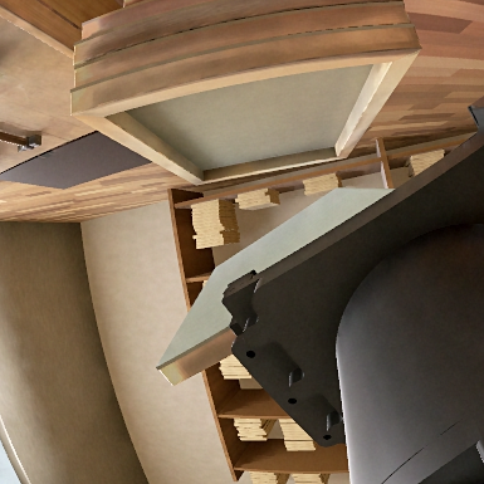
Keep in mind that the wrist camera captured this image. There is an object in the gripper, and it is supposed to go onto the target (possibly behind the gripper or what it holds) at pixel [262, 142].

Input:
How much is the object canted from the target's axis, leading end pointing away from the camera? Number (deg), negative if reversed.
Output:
-9
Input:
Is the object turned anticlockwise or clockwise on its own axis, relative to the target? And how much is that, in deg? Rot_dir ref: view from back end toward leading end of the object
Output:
Clockwise, 1°
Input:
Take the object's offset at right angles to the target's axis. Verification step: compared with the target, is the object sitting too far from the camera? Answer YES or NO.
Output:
YES
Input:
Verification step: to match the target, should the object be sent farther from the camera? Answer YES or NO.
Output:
NO
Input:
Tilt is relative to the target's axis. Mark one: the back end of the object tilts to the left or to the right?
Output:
right
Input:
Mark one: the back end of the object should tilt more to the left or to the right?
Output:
left
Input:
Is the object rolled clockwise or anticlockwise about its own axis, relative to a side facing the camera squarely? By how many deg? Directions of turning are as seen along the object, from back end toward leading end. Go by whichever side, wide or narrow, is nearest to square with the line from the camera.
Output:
Anticlockwise, 3°
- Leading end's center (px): [280, 245]
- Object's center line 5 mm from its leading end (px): [283, 250]
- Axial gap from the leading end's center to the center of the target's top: 75 mm
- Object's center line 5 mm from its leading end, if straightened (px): [281, 252]
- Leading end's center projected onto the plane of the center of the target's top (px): [263, 151]
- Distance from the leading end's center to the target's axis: 27 mm
